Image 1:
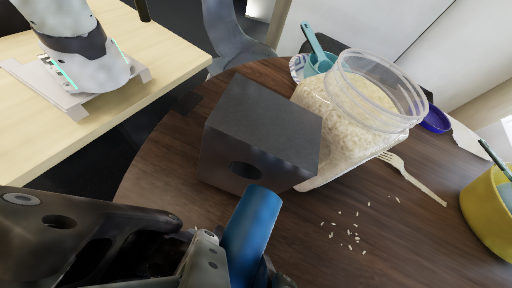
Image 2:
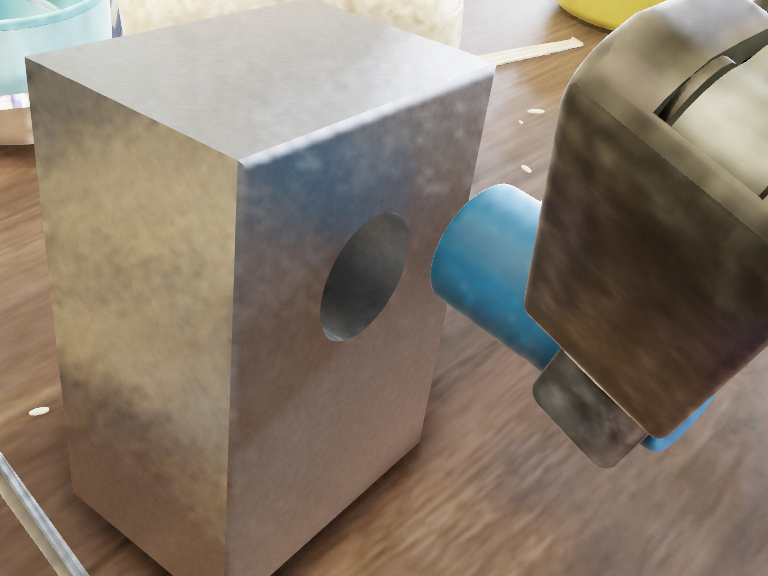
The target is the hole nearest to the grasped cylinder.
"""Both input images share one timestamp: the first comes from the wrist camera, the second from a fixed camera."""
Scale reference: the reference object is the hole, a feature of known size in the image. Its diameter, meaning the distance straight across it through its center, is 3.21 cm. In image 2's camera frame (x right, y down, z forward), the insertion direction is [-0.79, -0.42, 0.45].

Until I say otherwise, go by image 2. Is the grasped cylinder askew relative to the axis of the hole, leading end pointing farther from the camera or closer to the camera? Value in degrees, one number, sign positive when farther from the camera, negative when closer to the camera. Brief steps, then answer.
Leading end at (474, 241)
10 mm back along its center line: (507, 263)
If it were straight, that would be at (512, 259)
The difference has a component of 1.5 px closer to the camera
At about 1.52 px/mm, that's 1.5 / 1.52 = 1.0 mm
Its tail end leans asin(1.0 / 10) = 6° that way, so its leading end points farther from the camera
Answer: 6

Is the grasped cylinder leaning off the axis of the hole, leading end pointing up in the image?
yes

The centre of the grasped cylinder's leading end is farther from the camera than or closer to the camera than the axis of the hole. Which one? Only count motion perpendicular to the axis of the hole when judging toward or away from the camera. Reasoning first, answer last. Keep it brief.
Image 2: leading end at (474, 241), hole at (366, 277)
Image 1: leading end at (264, 193), hole at (245, 171)
Let g be the gap along the axis, d the offset away from image 2's camera, and s the offset downward in image 2
s ≈ -18.3 mm
In image 2 it looks 18.2 mm out along the axis: 0.88 g + 0.47 d + 0.03 s = 18.2
In image 1 it looks 21.0 mm across the axis (right is positive): 0.72 d - 0.7 s = 21.0
Solving: g = 15.2 mm, d = 11.4 mm
Answer: farther
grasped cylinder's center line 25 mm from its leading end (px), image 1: (250, 224)
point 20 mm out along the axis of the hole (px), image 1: (237, 192)
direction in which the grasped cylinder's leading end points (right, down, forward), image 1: [0.44, -0.74, 0.51]
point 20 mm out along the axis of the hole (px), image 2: (439, 315)
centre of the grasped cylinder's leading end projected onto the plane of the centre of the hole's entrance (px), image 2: (421, 216)
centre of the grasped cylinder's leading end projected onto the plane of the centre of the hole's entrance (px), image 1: (269, 177)

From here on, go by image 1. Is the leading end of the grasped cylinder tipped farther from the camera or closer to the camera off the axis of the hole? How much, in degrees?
1° closer

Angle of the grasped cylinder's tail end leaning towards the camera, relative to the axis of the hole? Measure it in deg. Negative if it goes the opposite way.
-1

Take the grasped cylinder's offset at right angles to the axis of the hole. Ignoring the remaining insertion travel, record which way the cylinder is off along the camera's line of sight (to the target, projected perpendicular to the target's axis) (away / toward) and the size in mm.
Toward, 3.5 mm

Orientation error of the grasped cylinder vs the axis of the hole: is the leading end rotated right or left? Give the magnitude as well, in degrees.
10° right
